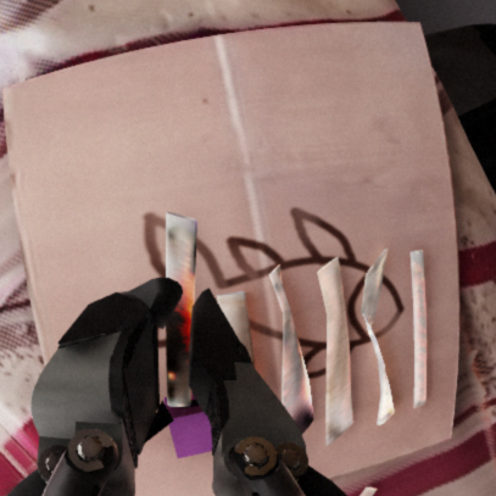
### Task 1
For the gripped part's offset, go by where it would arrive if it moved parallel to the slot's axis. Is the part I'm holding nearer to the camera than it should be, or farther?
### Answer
It's nearer than it should be.
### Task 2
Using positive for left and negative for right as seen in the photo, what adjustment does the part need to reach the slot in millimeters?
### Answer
-4 mm
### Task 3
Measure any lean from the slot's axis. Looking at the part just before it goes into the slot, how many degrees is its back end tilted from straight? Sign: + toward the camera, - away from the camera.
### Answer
-4°
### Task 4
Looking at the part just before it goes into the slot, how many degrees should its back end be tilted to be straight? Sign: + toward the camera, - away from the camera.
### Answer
+4°
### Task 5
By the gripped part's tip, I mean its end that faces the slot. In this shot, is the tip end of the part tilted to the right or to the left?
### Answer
It's tilted to the left.
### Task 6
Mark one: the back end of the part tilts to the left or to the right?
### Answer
right
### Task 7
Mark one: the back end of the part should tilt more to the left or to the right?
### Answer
left
